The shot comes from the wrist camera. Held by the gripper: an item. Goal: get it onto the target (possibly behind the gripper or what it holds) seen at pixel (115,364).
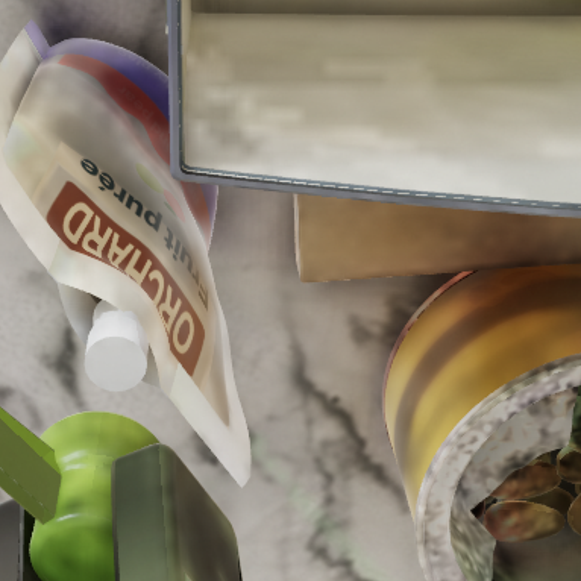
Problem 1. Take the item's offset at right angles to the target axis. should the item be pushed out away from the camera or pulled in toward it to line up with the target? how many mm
pushed out away from the camera, 4 mm
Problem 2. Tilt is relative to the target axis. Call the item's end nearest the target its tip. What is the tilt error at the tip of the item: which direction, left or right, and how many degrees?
Right, 1.5°
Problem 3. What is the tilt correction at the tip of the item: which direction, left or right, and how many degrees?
Left, 1.5°
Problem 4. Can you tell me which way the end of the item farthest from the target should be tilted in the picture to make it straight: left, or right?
Right
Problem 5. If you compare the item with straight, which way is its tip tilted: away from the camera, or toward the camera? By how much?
Toward the camera, 3.1 degrees
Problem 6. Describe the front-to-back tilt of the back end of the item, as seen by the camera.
Leaning away from the camera
